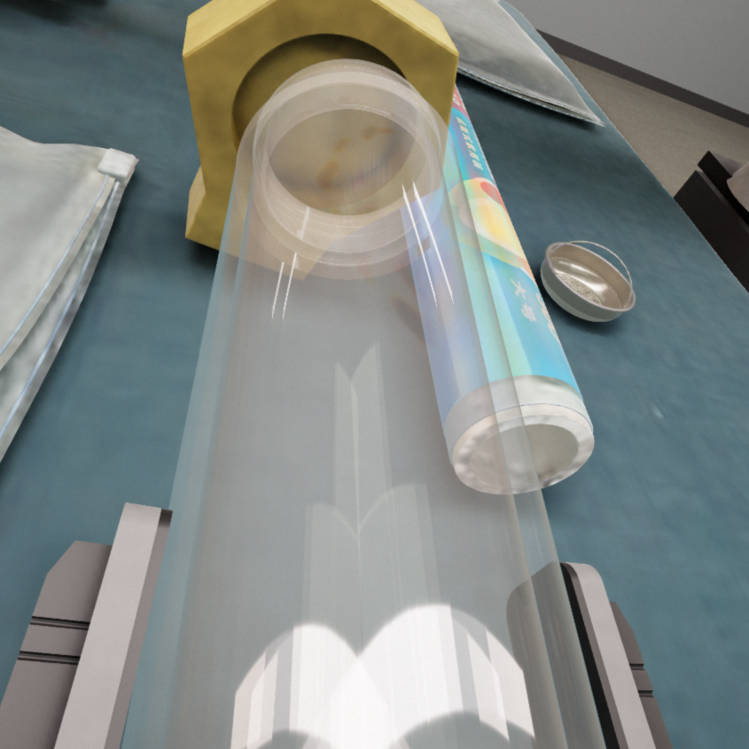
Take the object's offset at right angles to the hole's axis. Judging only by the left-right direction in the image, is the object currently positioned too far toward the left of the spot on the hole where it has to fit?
No

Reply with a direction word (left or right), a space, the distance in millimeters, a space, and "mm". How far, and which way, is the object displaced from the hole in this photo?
right 6 mm

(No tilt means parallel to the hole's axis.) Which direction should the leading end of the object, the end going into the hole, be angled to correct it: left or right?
left

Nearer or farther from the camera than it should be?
farther
